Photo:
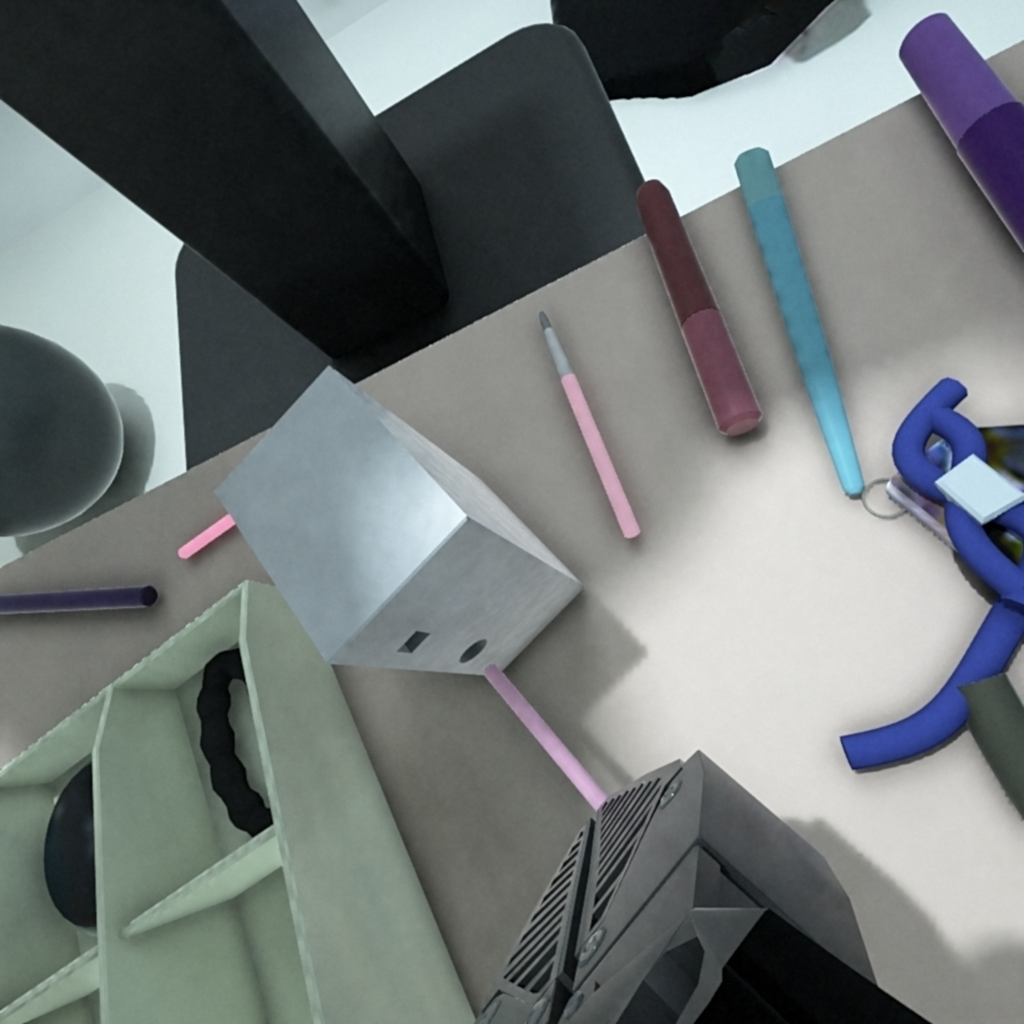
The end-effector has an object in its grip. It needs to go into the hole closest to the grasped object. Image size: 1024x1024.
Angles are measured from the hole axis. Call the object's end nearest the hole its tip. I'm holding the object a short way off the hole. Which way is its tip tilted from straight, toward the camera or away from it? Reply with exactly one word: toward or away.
away
